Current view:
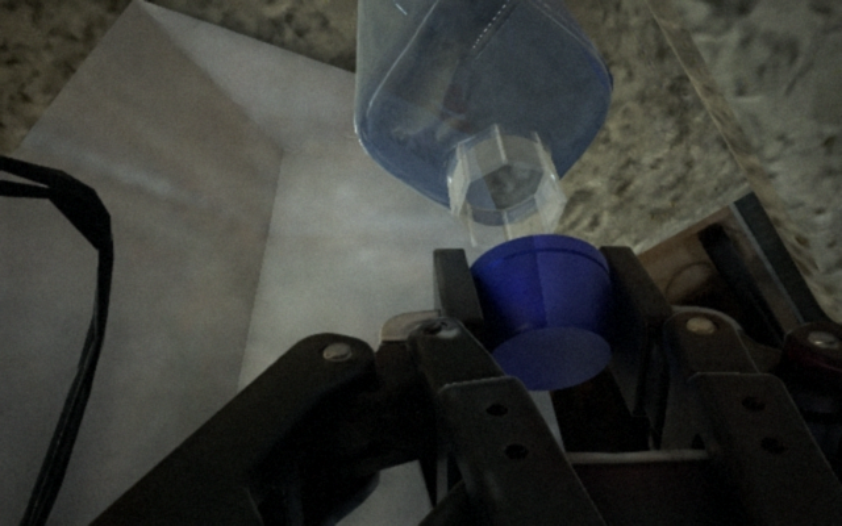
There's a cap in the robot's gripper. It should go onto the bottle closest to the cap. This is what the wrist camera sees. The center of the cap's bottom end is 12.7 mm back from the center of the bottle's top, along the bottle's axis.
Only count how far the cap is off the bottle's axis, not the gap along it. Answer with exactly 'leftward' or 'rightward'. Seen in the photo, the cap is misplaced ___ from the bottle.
rightward
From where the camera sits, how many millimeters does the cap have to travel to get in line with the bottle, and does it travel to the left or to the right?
2 mm, to the left
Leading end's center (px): [535, 277]
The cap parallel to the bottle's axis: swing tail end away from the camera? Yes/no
No
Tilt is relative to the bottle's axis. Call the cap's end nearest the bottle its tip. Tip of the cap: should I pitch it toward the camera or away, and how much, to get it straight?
Away, 14°
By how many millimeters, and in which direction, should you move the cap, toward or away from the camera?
11 mm toward the camera
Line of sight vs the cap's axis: 53°
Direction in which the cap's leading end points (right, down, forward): [-0.03, -0.78, 0.62]
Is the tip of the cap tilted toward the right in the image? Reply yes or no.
yes
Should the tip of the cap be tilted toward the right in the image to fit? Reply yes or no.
no
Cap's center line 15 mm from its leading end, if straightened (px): [547, 322]
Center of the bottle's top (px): [509, 209]
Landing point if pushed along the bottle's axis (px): [526, 243]
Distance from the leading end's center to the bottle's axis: 11 mm
